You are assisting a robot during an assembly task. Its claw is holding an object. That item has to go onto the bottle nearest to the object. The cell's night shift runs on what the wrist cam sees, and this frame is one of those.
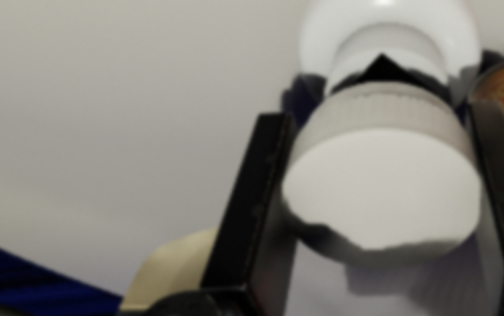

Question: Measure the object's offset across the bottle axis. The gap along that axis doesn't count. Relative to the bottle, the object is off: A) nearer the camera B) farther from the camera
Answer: B
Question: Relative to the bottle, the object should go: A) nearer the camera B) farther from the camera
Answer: A
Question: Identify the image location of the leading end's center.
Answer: [383, 148]
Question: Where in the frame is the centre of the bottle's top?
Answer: [387, 104]
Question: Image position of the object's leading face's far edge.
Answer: [381, 202]
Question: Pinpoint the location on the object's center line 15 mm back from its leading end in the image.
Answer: [383, 201]
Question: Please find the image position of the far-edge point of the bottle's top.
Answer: [385, 152]
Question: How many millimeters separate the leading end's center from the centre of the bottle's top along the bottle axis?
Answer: 13 mm
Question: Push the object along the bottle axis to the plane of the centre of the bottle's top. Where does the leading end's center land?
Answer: [385, 114]
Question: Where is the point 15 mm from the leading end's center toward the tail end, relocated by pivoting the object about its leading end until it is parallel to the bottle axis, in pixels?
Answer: [381, 200]
